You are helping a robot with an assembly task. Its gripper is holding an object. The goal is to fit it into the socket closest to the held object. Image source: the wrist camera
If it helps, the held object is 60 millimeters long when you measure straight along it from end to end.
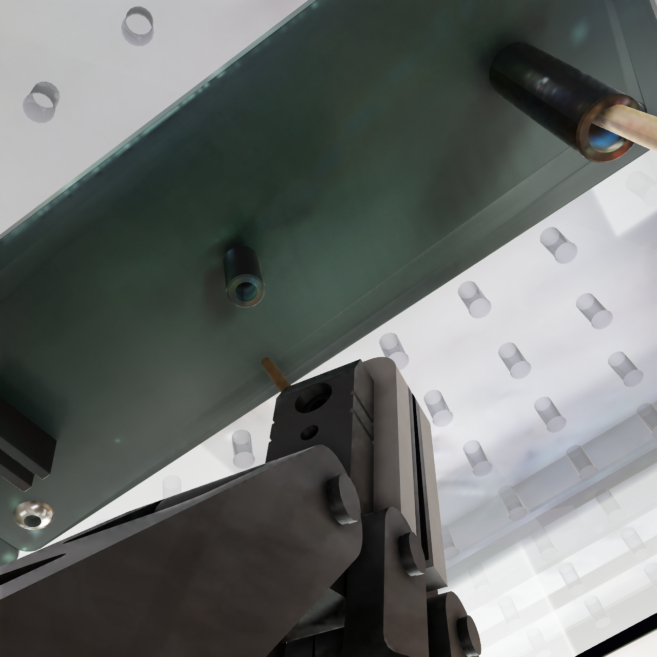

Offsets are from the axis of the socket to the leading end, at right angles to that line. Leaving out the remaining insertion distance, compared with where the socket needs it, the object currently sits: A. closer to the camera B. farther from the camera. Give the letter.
B
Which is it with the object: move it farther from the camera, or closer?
Move it closer to the camera, 15 mm.
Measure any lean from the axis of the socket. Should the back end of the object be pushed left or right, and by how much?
Left, 12.2°
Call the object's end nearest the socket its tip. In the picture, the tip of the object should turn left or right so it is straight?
right
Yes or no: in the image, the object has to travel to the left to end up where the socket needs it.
Yes
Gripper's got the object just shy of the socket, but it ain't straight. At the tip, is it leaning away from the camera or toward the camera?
Away
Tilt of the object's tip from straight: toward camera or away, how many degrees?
Away, 8.2°
